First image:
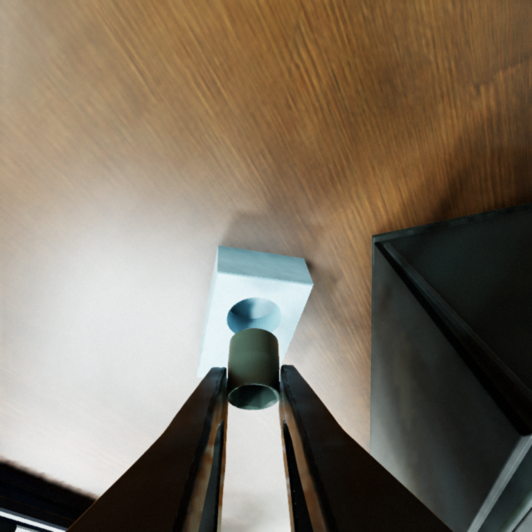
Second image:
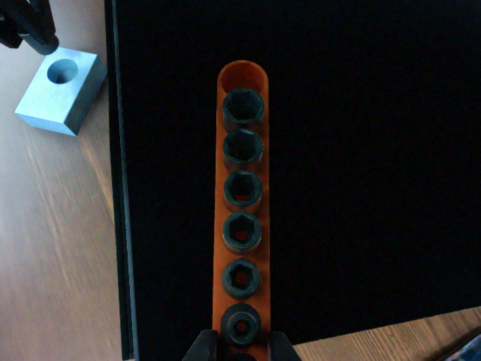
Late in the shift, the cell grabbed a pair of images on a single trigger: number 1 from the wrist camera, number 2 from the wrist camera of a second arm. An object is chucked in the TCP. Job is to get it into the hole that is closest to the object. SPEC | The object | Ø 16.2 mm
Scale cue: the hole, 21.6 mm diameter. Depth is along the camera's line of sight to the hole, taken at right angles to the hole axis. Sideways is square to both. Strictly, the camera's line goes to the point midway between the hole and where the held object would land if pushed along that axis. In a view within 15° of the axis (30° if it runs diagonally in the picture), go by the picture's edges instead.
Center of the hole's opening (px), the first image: (254, 318)
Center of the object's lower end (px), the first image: (254, 342)
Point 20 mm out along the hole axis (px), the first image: (259, 360)
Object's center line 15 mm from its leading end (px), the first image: (253, 384)
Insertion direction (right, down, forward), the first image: [-0.11, -0.56, 0.82]
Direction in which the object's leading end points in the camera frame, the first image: [-0.02, -0.64, 0.77]
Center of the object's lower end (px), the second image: (48, 45)
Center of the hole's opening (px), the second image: (62, 71)
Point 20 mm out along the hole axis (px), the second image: (46, 50)
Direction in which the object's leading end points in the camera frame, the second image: [0.10, 0.26, 0.96]
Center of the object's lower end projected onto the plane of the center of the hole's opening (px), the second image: (62, 64)
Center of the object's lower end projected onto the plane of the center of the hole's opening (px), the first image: (250, 307)
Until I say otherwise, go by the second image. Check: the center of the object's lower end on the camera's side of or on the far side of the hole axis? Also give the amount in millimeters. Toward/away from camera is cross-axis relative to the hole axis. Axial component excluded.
Far side, 6 mm
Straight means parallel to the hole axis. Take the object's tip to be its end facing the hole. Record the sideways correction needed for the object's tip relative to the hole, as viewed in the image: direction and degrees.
Left, 7.1°
